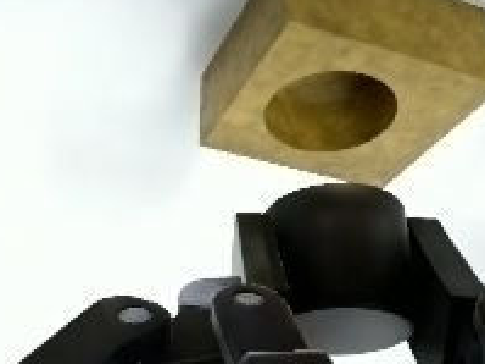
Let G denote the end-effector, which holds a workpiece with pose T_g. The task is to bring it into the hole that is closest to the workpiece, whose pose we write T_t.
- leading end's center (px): (332, 217)
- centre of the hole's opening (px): (329, 114)
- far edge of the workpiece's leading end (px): (334, 248)
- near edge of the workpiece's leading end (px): (329, 181)
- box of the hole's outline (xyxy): [263, 70, 397, 151]
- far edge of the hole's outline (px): (331, 151)
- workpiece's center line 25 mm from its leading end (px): (339, 327)
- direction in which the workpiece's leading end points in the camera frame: [0.05, -0.89, 0.46]
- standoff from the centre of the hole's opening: 30.9 mm
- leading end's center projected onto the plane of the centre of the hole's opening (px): (325, 102)
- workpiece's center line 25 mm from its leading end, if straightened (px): (339, 326)

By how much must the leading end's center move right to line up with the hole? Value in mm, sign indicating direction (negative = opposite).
0.8

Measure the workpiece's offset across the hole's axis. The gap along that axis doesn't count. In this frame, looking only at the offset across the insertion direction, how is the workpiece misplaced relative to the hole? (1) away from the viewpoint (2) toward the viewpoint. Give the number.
2

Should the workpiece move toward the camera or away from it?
away

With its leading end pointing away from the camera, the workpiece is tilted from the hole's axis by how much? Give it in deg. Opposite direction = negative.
-1

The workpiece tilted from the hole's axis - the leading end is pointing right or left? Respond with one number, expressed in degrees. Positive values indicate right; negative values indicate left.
0
